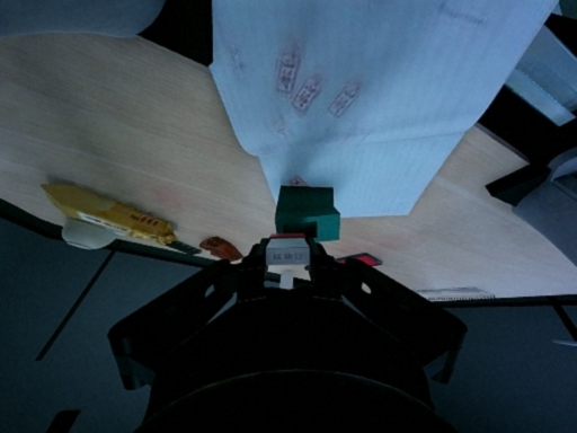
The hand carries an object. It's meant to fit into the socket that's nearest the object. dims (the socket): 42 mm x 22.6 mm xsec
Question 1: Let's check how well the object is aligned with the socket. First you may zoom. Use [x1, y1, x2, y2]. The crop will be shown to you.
[220, 190, 350, 320]
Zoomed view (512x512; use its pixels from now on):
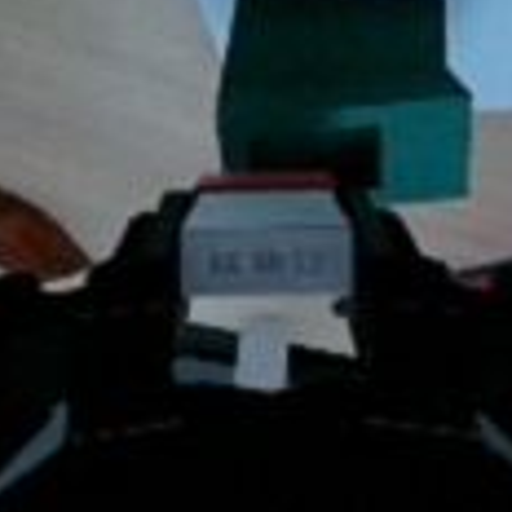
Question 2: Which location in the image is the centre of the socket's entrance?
(315, 163)
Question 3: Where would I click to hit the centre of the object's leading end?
(265, 204)
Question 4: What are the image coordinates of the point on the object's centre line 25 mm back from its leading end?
(265, 221)
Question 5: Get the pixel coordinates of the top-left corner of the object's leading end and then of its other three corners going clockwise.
(201, 174), (328, 172), (329, 233), (202, 235)
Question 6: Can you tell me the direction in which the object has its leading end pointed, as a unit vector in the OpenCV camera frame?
[-0.01, -0.03, 1.00]
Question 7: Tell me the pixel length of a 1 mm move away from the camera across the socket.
2.8
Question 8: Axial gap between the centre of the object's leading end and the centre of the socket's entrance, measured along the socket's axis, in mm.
Hard to tell from this far: roughly 11 to 33 mm. A closer look would settle it.
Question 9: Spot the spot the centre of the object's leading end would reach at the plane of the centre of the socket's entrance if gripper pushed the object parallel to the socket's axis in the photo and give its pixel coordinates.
(264, 179)
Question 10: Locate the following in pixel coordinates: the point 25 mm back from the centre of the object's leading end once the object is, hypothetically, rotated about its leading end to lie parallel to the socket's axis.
(267, 253)
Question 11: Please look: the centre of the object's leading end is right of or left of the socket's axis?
left
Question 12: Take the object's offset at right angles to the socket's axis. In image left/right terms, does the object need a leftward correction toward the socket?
No
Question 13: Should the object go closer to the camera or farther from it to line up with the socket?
Closer
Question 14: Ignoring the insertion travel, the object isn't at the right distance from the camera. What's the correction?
Bring it closer to the camera.
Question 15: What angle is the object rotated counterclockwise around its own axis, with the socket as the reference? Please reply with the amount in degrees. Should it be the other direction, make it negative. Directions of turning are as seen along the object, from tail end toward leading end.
-5
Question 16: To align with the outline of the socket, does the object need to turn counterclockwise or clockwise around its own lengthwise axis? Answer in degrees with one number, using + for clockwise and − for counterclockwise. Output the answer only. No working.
-5
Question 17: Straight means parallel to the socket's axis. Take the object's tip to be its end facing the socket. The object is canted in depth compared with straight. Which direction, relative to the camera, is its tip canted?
Away from the camera
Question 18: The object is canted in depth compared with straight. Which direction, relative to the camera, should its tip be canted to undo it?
Toward the camera
